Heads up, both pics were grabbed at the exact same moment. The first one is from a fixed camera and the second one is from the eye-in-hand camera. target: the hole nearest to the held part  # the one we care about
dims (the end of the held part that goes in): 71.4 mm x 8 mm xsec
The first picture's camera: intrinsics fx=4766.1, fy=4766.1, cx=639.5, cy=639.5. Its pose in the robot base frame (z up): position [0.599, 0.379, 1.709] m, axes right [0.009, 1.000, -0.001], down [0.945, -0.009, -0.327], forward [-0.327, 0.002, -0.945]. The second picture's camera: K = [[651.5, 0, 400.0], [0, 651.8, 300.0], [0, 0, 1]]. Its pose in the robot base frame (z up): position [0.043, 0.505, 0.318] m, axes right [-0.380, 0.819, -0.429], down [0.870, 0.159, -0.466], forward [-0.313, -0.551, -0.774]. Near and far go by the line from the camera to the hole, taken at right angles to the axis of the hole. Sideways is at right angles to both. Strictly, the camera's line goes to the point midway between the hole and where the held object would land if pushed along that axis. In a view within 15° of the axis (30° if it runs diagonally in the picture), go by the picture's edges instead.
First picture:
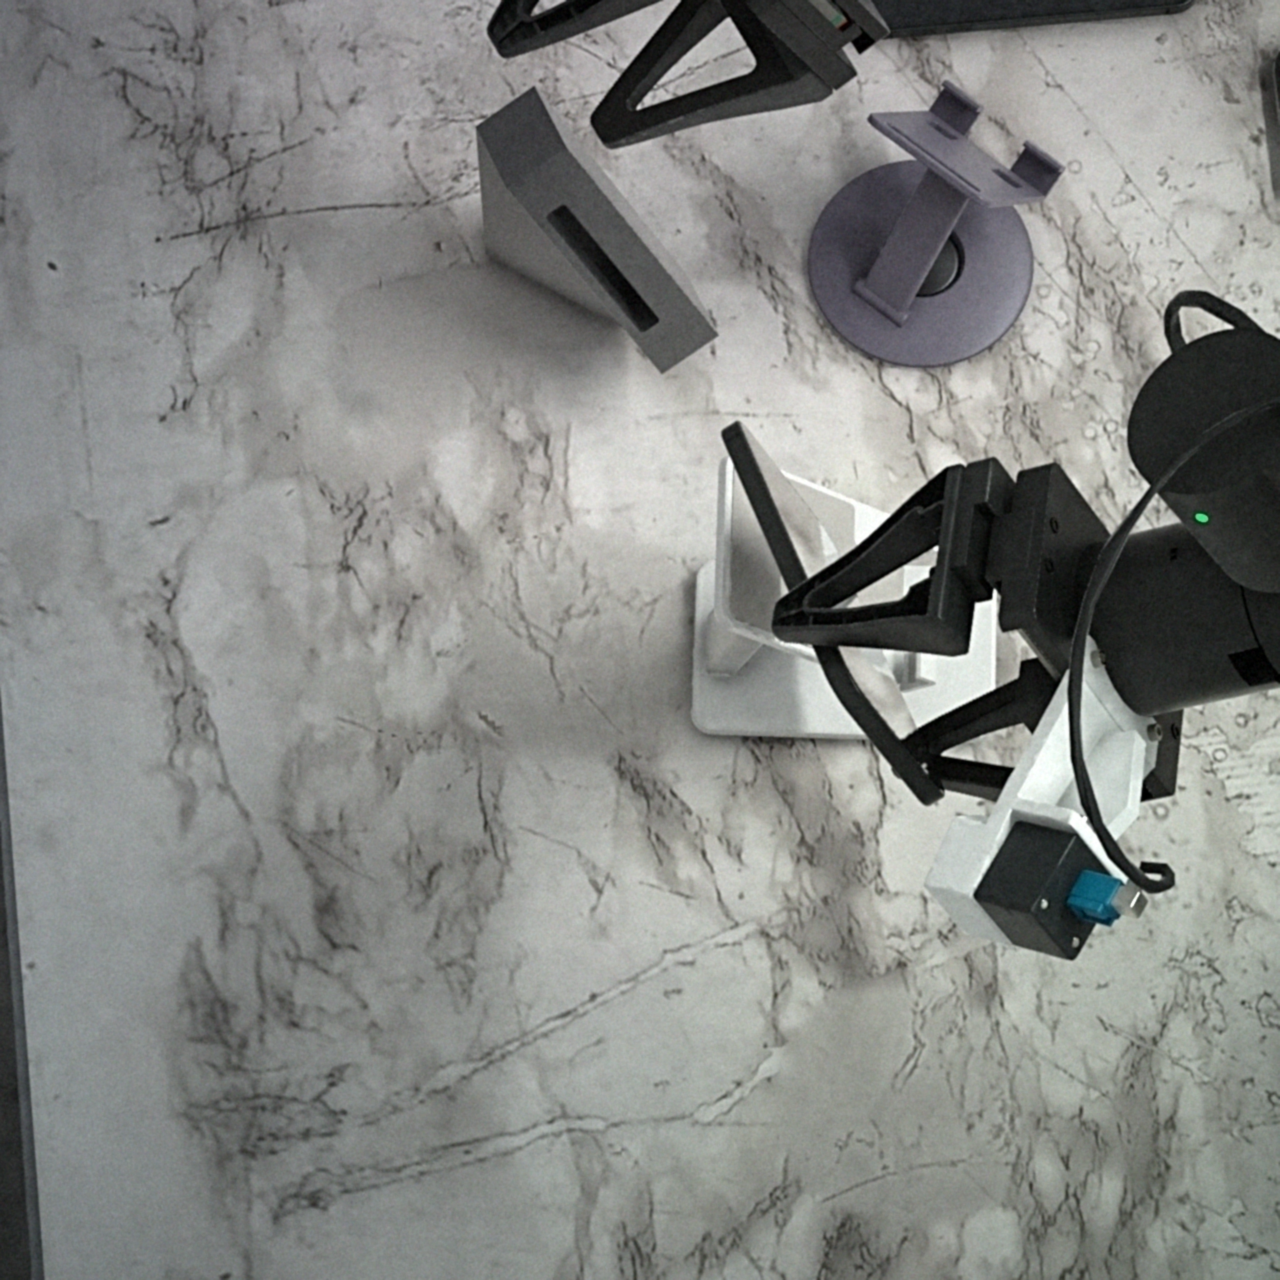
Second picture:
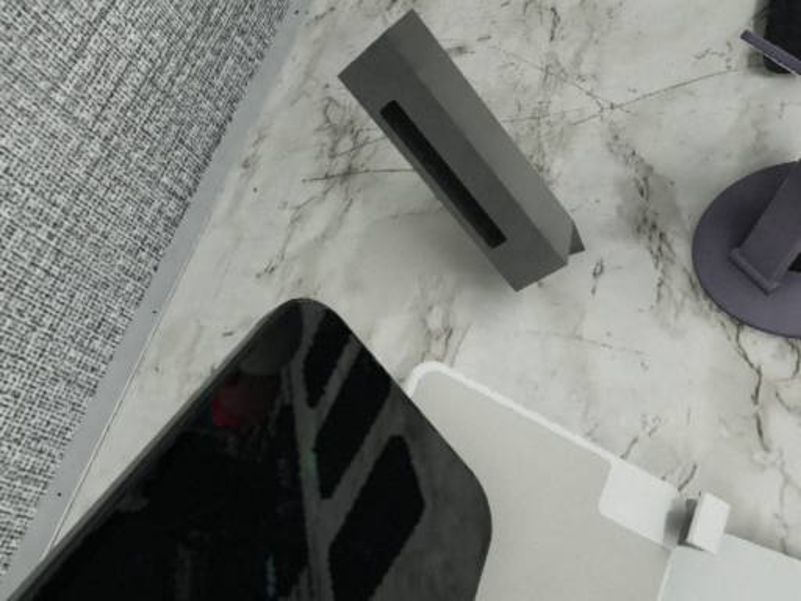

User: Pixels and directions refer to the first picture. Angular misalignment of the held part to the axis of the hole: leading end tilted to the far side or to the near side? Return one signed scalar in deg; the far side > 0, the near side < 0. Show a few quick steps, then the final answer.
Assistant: Leading end at [771, 476]
50 mm back along its center line: [811, 566]
If it were straight, that would be at [820, 569]
The difference has a component of 6.4 px to the near side
At about 2.1 px/mm, that's 6.4 / 2.1 = 3.0 mm
Its back end leans asin(3.0 / 50) = 3° that way, so its leading end points to the far side
Final answer: 3
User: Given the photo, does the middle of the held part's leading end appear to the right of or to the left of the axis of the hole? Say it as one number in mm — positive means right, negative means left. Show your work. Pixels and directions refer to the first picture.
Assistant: Leading end at [771, 476], hole at [603, 269]
Gap along the axis ≈ 130.4 mm
Pushed straight in, it lands at [652, 252]
Its miss has a component of 51.7 px right
Scale that way ≈ 2.78 px/mm
Offset = 51.7 / 2.78 = 18.6 mm
Final answer: 18.6
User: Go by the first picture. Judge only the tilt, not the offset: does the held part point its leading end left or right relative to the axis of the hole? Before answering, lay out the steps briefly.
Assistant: Leading end at [771, 476]
50 mm back along its center line: [811, 566]
If it were straight, that would be at [820, 569]
The difference has a component of 7.7 px left
At about 3.01 px/mm, that's 7.7 / 3.01 = 2.6 mm
Its back end leans asin(2.6 / 50) = 3° that way, so its leading end points right
Final answer: right
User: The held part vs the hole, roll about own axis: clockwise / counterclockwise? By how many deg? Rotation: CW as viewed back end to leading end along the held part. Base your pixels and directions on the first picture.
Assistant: clockwise, 1°
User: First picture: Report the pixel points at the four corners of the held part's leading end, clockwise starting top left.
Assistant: [721, 429], [740, 417], [821, 521], [802, 533]
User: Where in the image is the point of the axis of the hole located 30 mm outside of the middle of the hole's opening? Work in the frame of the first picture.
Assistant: [629, 319]
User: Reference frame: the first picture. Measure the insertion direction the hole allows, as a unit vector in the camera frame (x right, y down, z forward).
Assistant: [-0.31, -0.64, 0.70]
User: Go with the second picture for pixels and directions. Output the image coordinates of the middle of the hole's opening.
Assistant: [445, 178]
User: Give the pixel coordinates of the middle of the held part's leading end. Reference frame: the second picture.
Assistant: [399, 401]
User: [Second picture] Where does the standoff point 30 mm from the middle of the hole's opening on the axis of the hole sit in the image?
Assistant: [427, 213]
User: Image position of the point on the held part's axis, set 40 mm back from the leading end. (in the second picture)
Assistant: [323, 548]
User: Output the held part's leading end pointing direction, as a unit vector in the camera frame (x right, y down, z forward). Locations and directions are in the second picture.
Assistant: [0.34, -0.53, 0.77]
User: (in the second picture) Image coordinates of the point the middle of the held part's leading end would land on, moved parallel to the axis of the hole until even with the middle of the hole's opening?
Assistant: [491, 166]
